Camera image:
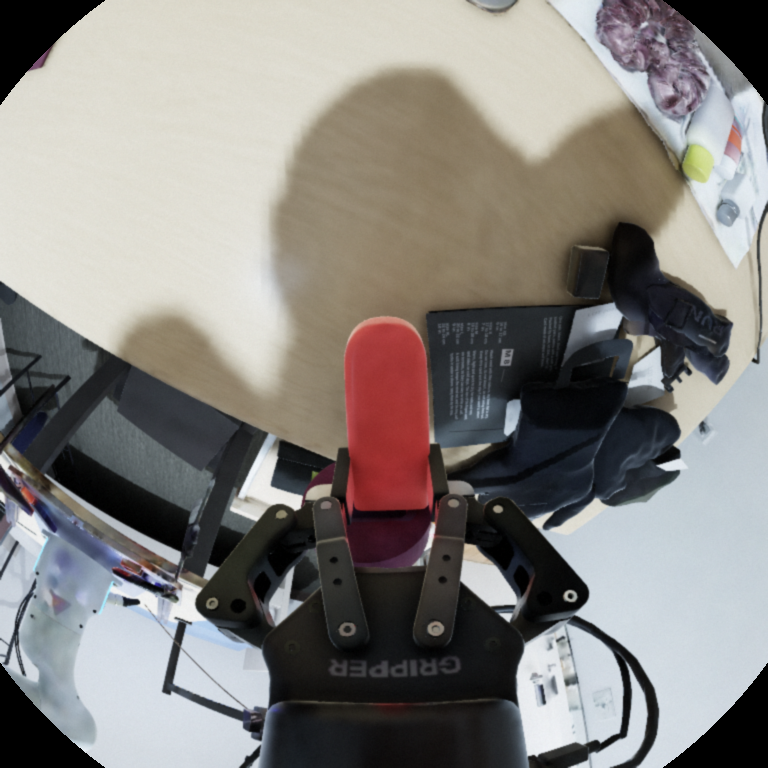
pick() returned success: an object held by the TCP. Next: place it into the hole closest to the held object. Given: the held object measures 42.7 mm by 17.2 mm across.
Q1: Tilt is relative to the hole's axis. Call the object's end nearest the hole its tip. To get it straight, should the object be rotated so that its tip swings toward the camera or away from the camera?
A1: Away from the camera

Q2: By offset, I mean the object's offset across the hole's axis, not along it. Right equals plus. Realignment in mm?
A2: -14.5 mm

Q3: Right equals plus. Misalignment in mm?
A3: 14.5 mm

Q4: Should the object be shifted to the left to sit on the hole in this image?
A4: Yes
